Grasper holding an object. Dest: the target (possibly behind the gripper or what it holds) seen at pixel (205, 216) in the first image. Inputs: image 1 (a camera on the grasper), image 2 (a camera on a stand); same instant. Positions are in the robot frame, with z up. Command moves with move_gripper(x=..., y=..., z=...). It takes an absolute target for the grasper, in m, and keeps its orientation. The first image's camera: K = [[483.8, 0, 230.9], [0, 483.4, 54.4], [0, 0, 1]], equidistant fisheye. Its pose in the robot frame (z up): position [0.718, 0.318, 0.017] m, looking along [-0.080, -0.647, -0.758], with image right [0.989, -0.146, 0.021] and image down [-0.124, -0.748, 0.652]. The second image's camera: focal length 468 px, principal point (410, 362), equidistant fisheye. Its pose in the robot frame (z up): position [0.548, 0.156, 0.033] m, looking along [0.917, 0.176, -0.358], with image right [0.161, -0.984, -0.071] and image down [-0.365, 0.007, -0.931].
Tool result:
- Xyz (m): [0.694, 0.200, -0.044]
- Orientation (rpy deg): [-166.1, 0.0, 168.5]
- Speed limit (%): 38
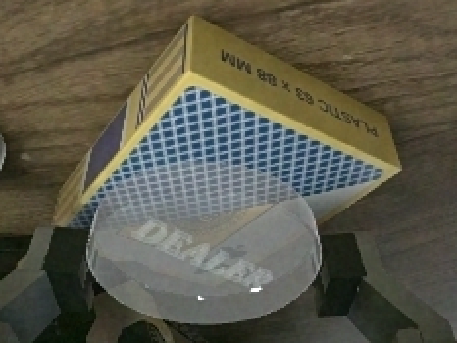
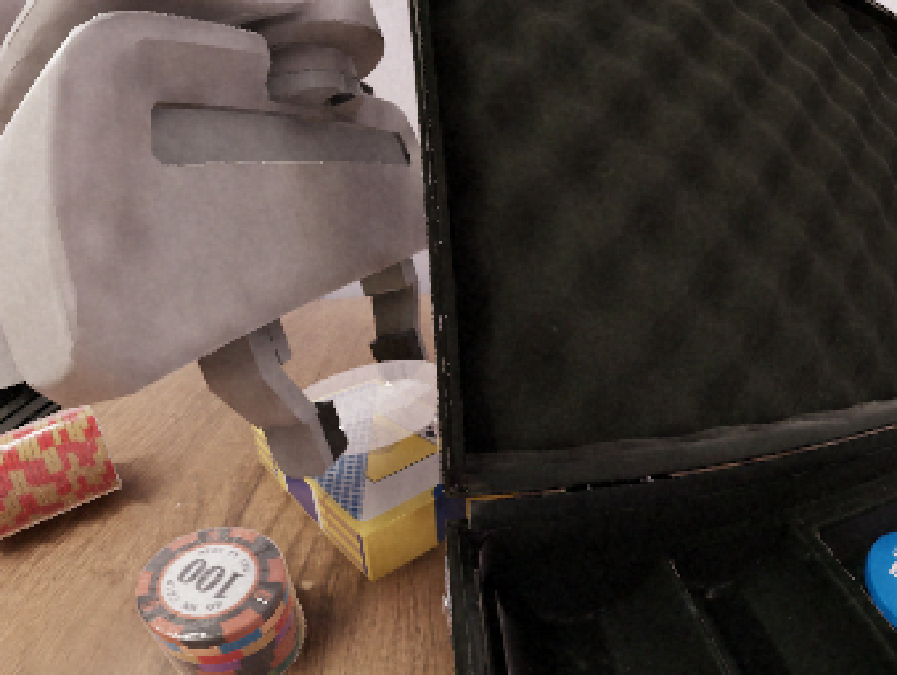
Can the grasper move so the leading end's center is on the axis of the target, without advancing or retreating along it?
move_gripper(x=0.694, y=0.199, z=-0.044)
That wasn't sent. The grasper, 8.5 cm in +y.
move_gripper(x=0.694, y=0.285, z=-0.044)
